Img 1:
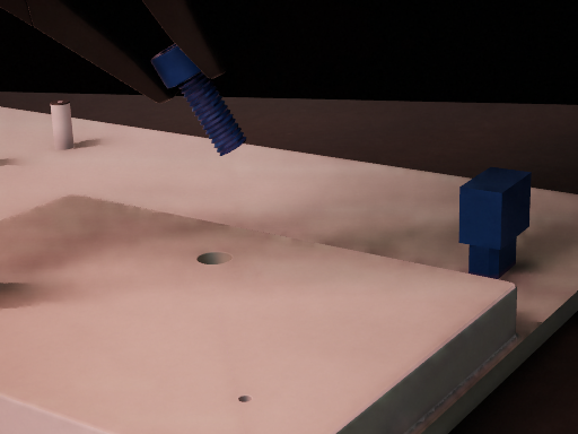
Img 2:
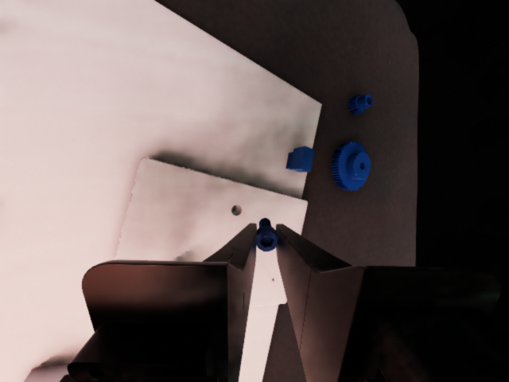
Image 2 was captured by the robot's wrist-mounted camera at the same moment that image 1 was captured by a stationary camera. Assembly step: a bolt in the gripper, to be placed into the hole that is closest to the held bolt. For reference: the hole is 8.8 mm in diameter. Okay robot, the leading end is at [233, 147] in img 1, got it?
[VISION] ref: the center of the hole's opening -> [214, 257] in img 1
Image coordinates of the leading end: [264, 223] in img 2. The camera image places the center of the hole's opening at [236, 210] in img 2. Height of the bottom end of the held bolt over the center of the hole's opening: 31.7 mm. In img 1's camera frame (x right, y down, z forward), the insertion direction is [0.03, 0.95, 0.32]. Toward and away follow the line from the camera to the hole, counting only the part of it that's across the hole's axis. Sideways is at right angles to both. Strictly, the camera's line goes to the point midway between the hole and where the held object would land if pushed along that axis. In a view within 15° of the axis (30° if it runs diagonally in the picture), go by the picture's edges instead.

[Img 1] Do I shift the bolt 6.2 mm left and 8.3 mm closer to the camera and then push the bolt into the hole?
No. That move goes the wrong way. Tilt the bolt's tail end 28° right and 5° closer to the camera, pivoting on its leading end. Shift the bolt 6.2 mm left and 8.3 mm farther from the camera. Then slide it straight in.
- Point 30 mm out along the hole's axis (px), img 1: [208, 146]
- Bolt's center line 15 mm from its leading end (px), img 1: [201, 94]
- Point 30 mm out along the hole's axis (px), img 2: [252, 216]
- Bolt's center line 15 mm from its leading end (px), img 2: [265, 231]
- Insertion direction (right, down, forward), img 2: [-0.44, -0.05, 0.89]
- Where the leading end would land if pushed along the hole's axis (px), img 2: [246, 215]
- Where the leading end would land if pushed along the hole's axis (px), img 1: [239, 268]

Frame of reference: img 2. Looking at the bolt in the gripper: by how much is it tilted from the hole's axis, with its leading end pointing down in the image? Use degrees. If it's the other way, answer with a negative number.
-18

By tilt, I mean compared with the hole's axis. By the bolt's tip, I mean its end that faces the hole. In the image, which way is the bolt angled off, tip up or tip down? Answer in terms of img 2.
Tip up
